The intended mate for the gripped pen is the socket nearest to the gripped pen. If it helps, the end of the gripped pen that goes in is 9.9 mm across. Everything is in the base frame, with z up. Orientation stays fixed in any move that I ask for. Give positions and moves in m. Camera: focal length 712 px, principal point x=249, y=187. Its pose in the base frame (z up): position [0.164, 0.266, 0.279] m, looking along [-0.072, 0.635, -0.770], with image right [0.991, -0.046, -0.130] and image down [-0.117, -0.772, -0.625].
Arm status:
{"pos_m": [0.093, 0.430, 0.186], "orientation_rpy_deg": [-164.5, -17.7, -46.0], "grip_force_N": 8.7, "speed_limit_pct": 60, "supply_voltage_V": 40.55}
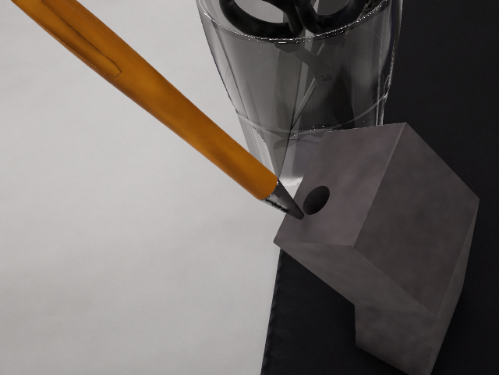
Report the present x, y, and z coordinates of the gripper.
[0.093, 0.430, 0.186]

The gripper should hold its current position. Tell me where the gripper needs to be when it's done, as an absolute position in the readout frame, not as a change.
[0.093, 0.430, 0.186]

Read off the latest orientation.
[-164.5, -17.7, -46.0]
